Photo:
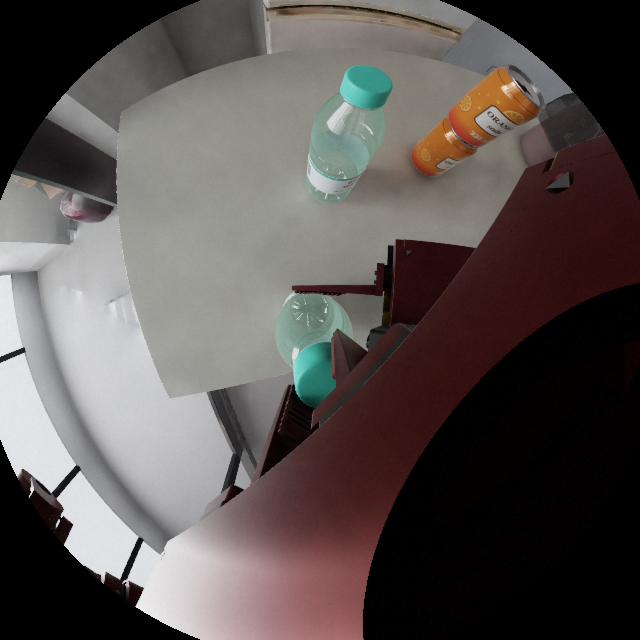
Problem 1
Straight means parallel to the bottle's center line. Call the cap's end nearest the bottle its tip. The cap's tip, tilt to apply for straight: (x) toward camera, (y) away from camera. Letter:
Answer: y
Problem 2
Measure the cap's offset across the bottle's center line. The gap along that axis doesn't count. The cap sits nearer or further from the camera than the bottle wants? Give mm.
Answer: Further, 2 mm.
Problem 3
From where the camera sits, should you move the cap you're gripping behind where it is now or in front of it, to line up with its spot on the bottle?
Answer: In front
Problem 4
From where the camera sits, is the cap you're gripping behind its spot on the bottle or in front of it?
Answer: Behind
